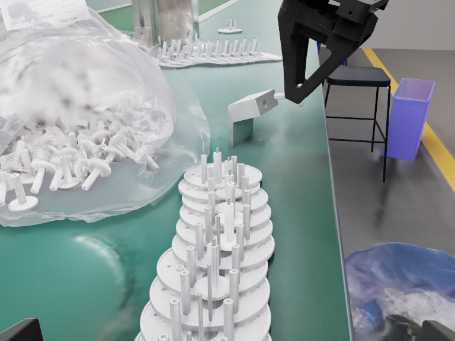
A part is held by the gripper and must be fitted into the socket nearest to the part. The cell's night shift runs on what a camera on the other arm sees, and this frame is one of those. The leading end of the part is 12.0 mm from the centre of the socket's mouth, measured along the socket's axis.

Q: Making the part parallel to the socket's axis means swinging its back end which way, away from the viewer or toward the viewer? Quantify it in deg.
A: Hard to tell from this view: somewhere between 24° toward and 18° away. I'd look again from closer, or from another side.
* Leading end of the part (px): (274, 96)
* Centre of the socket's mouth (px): (265, 103)
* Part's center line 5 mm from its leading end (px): (279, 96)
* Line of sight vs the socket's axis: 64°
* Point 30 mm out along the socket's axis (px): (293, 96)
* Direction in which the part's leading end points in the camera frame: [-0.87, -0.06, 0.49]
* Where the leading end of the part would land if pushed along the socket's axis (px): (263, 99)
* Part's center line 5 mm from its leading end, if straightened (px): (279, 95)
